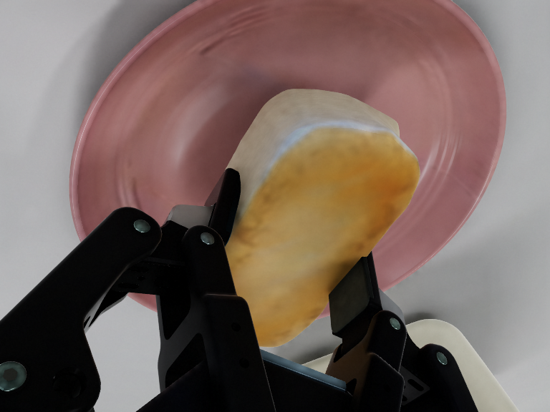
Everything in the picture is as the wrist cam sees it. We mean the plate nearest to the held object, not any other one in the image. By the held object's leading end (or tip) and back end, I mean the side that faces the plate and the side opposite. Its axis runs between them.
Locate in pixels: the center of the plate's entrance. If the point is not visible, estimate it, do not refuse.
[304, 203]
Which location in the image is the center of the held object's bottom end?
[277, 200]
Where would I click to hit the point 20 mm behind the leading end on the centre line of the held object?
[289, 228]
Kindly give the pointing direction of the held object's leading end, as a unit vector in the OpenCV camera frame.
[-0.22, -0.57, 0.79]
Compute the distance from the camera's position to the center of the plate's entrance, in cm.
20.7 cm
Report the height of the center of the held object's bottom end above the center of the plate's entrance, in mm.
7
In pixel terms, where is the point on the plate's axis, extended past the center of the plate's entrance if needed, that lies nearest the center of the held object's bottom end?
[308, 212]
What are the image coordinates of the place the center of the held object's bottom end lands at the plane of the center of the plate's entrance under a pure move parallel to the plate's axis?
[274, 191]
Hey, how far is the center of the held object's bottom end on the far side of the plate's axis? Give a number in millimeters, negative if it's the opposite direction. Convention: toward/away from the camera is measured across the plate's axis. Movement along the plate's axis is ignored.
-14
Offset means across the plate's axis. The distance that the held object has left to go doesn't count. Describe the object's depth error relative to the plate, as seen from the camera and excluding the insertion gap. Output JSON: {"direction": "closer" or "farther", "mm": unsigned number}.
{"direction": "closer", "mm": 14}
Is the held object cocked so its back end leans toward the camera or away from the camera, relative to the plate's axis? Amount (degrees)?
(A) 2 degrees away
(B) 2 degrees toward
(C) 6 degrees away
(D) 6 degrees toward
D
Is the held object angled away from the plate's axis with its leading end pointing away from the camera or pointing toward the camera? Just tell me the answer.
away
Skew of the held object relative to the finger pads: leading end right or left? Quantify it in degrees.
13 degrees left
